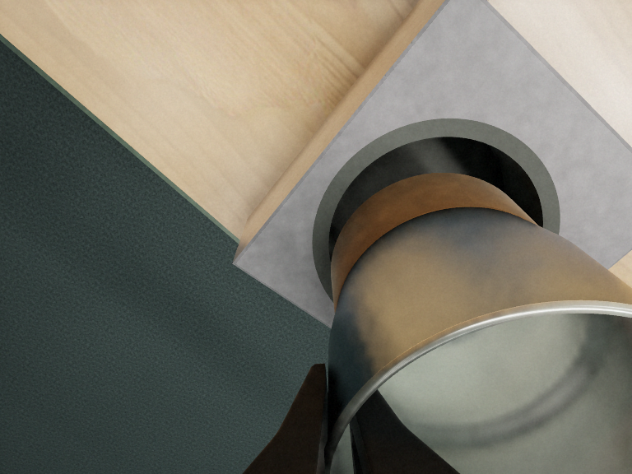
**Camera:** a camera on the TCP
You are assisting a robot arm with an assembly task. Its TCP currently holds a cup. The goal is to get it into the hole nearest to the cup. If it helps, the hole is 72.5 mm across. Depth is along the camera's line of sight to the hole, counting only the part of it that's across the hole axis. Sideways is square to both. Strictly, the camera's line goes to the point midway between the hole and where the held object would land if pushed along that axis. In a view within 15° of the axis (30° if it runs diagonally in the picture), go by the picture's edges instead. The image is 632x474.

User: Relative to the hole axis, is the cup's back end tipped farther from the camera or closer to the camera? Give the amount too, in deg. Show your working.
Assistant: If it were straight, the cup would be seen about 32° from end-on
It's seen about 32° from end-on
Its back end leans 32 - 32 = 0°
Answer: 0°
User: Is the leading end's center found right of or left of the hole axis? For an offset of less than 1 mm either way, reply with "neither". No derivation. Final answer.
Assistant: left
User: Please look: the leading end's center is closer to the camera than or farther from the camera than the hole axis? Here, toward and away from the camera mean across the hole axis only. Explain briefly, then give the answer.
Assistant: Leading end at (430, 267), hole at (434, 242)
Gap along the axis ≈ 1.4 mm
Pushed straight in, it lands at (429, 266)
Its miss has a component of 18.7 px farther from the camera
Scale that way ≈ 2.53 px/mm
Offset = 18.7 / 2.53 = 7.4 mm
Answer: farther
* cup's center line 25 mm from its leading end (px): (449, 308)
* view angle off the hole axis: 29°
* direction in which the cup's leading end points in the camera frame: [-0.01, -0.43, 0.90]
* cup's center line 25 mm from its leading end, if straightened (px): (449, 308)
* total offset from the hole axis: 9.0 mm
